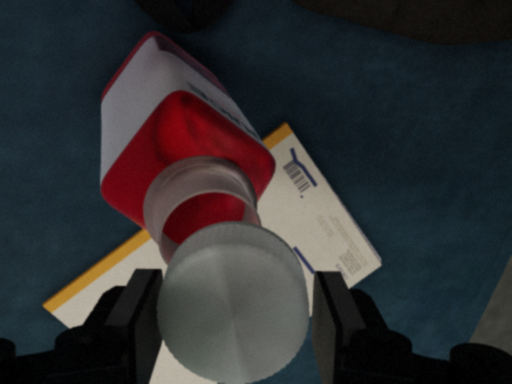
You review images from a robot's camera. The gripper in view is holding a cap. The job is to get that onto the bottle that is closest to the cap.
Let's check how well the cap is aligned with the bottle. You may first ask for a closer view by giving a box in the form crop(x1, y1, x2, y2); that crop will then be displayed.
crop(80, 124, 340, 384)
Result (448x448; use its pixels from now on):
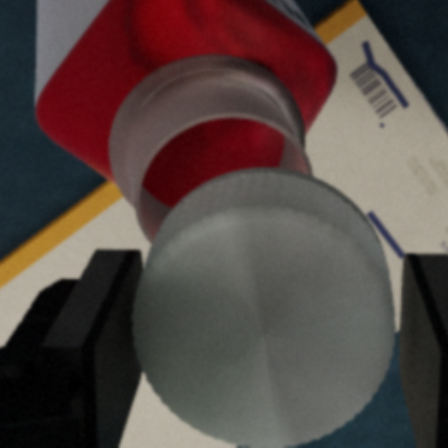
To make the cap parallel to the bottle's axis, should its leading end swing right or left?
left
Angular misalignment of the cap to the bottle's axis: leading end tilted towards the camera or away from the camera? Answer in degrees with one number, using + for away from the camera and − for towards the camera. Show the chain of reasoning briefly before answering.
Leading end at (268, 282)
10 mm back along its center line: (266, 309)
If it were straight, that would be at (281, 318)
The difference has a component of 12.5 px towards the camera
At about 4.96 px/mm, that's 12.5 / 4.96 = 2.5 mm
Its tail end leans asin(2.5 / 10) = 14° that way, so its leading end points away from the camera
So: 14
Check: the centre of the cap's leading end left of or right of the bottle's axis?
right
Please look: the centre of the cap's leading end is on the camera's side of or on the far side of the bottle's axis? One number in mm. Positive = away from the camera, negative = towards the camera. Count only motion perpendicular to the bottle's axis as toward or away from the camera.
4.2
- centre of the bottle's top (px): (226, 195)
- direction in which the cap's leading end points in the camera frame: [-0.01, -0.25, 0.97]
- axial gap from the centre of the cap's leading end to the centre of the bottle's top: 23.8 mm
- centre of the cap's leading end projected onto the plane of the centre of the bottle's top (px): (241, 210)
